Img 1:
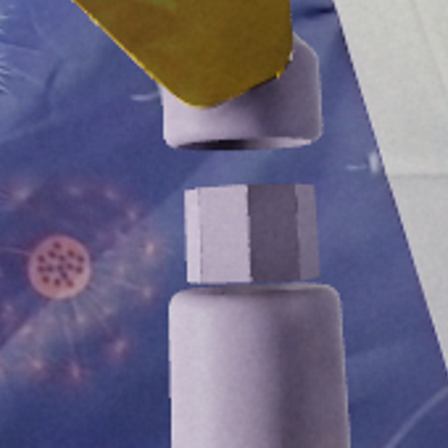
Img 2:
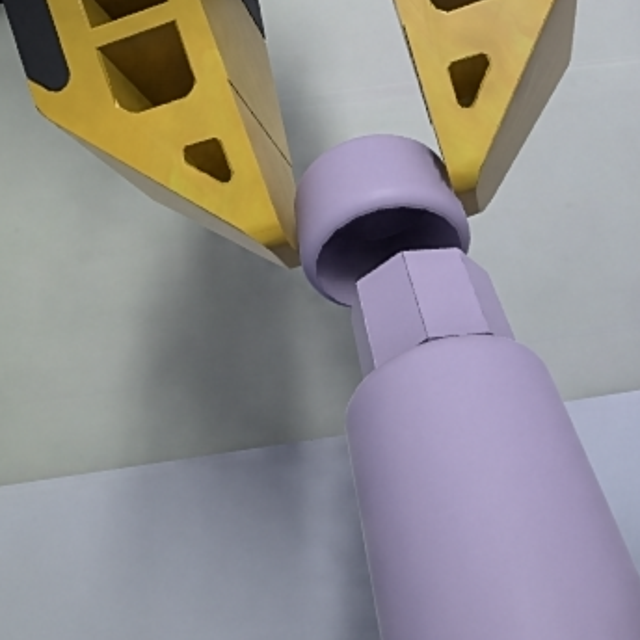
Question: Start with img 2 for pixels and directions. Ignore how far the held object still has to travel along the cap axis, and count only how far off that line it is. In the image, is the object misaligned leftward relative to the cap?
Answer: No
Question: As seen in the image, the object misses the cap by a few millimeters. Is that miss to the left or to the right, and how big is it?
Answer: To the right, 2.3 mm
